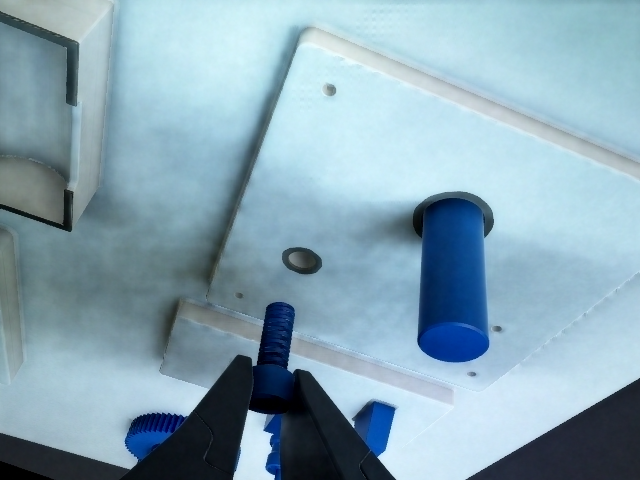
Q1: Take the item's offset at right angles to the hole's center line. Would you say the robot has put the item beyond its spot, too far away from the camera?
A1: No
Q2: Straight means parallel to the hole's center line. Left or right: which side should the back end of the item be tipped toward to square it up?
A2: Left
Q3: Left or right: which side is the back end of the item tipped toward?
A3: Right
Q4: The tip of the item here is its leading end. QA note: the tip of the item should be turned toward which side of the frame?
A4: Right
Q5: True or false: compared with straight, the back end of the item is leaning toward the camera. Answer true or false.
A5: false
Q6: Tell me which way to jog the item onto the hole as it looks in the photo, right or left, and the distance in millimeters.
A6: Right, 2.7 millimeters
